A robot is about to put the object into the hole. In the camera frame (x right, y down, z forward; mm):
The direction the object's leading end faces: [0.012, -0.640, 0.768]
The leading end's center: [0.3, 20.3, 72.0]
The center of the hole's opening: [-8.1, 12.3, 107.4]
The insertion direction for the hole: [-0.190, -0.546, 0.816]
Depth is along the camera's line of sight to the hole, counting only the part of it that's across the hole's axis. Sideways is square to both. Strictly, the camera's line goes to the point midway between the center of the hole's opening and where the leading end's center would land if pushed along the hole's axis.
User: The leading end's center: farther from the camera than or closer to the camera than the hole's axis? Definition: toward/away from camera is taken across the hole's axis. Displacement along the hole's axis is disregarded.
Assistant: Closer

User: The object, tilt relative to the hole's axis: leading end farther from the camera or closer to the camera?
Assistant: Closer

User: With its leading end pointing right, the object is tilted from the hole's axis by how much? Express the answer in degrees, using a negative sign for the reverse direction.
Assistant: 12

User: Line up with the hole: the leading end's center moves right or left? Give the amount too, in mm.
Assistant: 3.6 mm left
